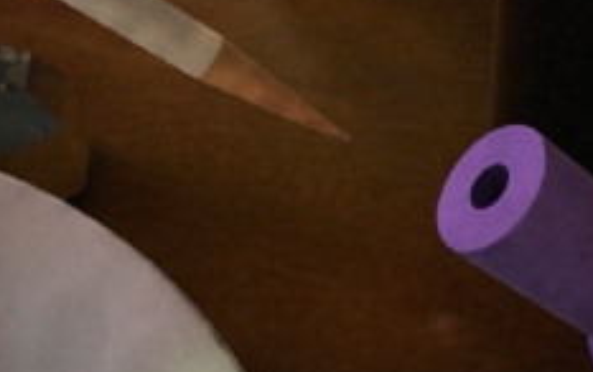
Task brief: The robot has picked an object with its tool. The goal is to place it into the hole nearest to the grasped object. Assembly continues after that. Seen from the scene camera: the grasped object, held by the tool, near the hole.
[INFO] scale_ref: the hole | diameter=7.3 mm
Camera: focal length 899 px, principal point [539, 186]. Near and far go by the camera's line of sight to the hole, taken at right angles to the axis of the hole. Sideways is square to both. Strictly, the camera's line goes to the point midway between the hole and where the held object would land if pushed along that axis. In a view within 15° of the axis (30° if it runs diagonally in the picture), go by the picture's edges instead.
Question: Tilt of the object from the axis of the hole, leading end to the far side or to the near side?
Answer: Near side
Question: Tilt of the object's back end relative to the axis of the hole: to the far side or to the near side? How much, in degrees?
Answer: Far side, 3°
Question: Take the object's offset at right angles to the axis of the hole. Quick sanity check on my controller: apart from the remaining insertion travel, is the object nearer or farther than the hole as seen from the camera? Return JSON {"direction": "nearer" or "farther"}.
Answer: {"direction": "farther"}
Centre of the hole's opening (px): [489, 186]
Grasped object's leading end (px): [350, 142]
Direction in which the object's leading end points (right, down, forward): [0.68, 0.45, 0.58]
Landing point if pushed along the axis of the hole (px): [453, 211]
